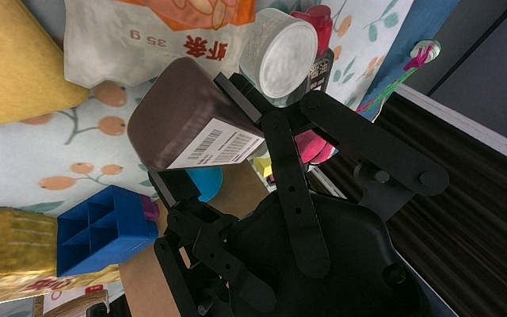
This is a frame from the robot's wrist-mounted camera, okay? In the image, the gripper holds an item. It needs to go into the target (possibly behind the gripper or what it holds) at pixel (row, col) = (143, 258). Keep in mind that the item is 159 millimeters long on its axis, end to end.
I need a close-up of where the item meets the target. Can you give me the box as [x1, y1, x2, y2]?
[130, 60, 290, 220]
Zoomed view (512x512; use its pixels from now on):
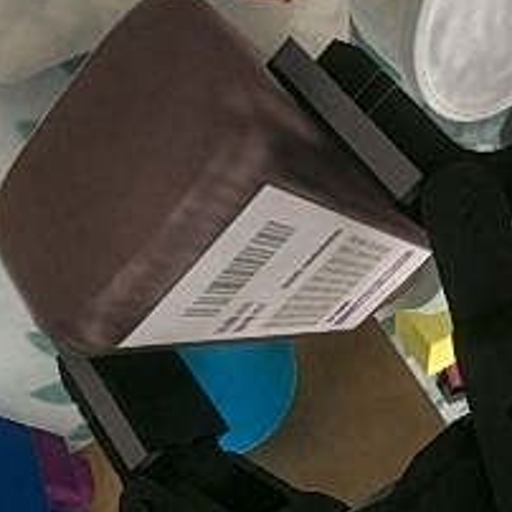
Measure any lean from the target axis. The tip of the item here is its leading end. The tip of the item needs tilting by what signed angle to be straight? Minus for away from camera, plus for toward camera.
+19°
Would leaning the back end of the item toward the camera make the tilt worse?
Yes
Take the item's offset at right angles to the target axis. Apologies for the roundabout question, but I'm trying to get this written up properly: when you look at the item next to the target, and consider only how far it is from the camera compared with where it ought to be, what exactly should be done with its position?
Move it closer to the camera
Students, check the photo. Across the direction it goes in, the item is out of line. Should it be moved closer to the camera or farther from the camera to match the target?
Closer
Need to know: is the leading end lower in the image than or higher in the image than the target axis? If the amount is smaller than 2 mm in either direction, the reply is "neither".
neither
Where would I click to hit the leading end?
(396, 260)
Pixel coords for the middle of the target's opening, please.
(412, 267)
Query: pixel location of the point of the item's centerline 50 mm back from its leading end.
(353, 246)
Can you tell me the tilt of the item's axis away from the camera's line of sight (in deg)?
19°
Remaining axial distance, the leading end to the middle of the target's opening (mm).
9 mm
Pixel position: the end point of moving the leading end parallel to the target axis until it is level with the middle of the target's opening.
(407, 264)
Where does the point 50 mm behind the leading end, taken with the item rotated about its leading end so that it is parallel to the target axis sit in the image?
(317, 236)
